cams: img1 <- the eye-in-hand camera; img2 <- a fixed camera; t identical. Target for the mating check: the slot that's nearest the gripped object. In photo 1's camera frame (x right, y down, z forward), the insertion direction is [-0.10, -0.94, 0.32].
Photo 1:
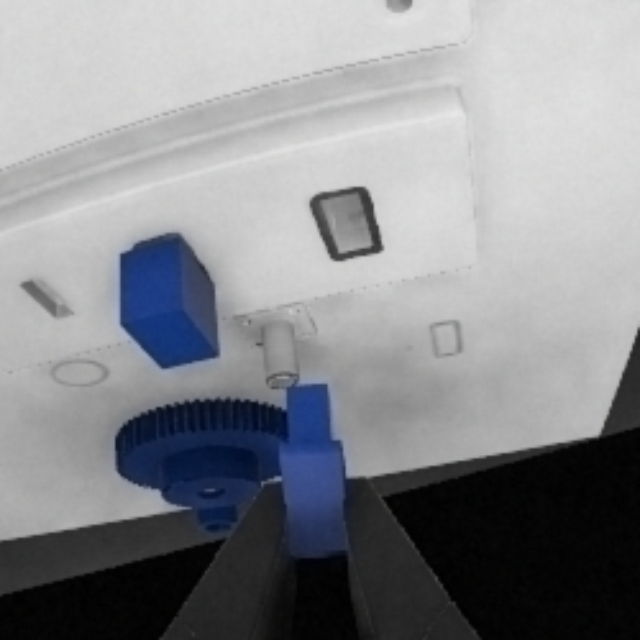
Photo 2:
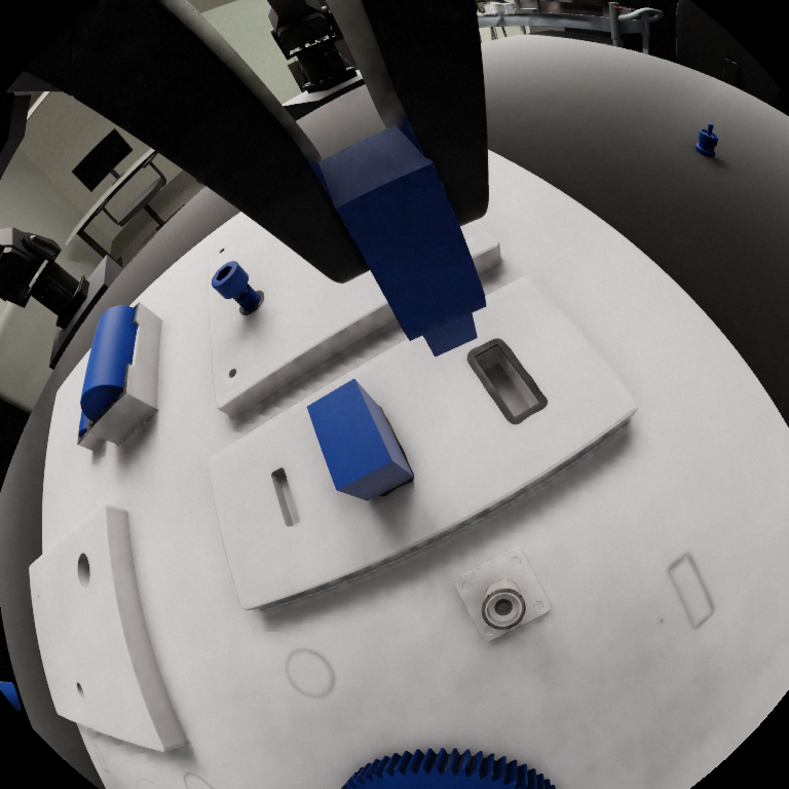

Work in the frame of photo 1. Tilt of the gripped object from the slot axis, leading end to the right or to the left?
right
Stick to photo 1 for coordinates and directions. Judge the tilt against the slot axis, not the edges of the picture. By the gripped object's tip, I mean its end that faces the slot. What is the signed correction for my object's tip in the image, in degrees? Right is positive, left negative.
-4°
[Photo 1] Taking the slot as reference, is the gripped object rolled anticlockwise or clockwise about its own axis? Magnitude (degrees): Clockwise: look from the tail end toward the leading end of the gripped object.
clockwise, 8 deg
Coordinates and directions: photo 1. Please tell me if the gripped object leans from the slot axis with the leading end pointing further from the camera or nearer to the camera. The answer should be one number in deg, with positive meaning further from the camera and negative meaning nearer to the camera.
-7
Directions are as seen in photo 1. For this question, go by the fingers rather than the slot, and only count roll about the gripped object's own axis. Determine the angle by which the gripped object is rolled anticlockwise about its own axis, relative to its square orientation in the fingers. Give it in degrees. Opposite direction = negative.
1
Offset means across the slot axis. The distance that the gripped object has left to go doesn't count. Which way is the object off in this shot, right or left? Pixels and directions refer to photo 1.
It's off to the left.
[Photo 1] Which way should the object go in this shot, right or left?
It should go right.
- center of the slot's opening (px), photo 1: (348, 226)
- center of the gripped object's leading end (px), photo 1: (310, 400)
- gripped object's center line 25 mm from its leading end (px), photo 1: (320, 545)
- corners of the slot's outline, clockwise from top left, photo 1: (318, 200), (358, 192), (374, 249), (339, 256)
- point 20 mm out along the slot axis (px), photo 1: (363, 313)
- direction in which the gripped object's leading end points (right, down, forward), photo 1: [-0.06, -0.98, 0.19]
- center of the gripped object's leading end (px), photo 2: (432, 299)
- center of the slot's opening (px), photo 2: (505, 378)
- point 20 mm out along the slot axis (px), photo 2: (504, 332)
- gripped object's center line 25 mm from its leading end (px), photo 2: (374, 171)
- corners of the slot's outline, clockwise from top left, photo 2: (473, 356), (497, 343), (540, 401), (514, 417)
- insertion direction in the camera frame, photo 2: [0.30, 0.40, 0.87]
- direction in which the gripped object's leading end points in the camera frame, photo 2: [0.31, 0.27, 0.91]
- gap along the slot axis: 35.9 mm
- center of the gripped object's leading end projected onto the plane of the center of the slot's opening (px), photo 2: (462, 393)
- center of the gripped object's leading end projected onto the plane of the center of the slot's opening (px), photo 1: (289, 232)
